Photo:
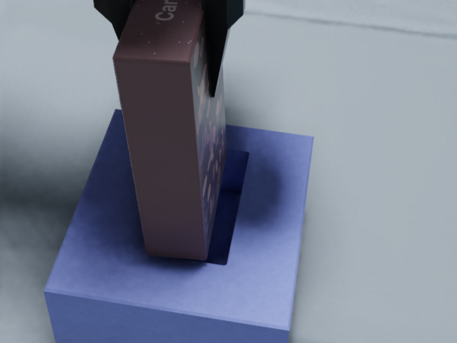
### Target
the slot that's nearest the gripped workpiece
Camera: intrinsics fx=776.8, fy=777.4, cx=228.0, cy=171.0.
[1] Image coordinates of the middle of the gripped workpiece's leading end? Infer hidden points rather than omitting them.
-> (188, 201)
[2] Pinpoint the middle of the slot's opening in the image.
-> (206, 200)
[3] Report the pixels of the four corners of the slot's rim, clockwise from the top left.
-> (188, 143), (249, 152), (226, 265), (156, 255)
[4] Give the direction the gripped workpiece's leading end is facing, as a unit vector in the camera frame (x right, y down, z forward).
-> [0.03, 0.70, 0.72]
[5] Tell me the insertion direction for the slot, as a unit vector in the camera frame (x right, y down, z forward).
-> [-0.04, 0.69, 0.73]
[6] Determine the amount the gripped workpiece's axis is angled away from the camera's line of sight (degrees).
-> 42 degrees
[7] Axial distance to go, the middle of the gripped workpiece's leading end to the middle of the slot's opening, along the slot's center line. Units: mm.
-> 1 mm
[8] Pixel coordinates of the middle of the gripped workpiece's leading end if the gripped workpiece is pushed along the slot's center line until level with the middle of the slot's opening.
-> (188, 204)
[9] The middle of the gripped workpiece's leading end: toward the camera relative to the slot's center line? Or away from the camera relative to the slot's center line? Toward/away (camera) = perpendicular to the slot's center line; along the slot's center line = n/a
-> toward
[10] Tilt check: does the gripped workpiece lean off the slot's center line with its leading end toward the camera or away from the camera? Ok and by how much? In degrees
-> toward, 1 degree
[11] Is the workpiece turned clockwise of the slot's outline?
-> No.
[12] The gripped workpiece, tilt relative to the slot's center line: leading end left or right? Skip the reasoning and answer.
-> right
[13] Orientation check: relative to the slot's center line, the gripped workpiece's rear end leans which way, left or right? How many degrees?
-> left, 4 degrees
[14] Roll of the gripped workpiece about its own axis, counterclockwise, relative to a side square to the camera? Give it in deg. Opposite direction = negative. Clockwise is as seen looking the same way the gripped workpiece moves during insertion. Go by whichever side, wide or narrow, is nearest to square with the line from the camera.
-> -14
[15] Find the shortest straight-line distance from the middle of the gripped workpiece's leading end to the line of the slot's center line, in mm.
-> 7 mm
